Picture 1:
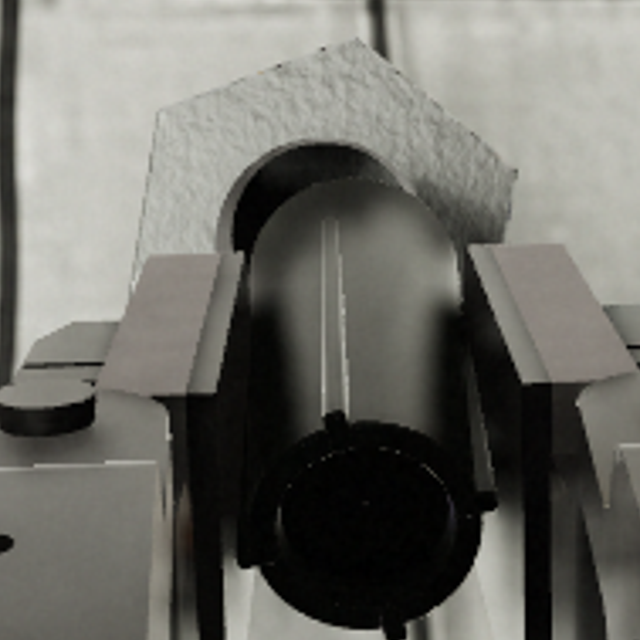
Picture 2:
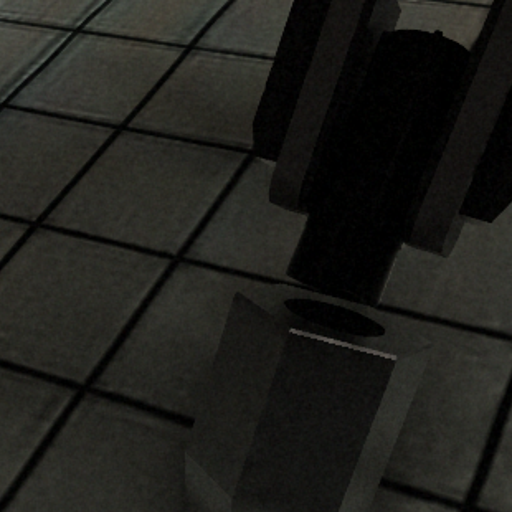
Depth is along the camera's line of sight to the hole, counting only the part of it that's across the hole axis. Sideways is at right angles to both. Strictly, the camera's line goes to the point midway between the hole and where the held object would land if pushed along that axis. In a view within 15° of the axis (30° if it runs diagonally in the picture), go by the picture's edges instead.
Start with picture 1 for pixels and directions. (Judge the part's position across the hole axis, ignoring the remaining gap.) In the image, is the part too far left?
No
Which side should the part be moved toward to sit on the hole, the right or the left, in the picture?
left
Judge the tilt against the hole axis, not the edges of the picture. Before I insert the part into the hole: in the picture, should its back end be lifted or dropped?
Lifted
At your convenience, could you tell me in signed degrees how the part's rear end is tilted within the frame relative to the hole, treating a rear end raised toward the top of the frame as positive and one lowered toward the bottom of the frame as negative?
-18.1°
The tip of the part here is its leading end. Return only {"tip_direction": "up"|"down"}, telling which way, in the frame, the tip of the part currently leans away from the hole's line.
{"tip_direction": "up"}
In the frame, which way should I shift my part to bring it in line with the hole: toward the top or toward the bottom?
top
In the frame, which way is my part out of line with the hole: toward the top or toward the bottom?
bottom
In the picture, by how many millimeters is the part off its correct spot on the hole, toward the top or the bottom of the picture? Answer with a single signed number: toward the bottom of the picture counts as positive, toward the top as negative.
+2 mm
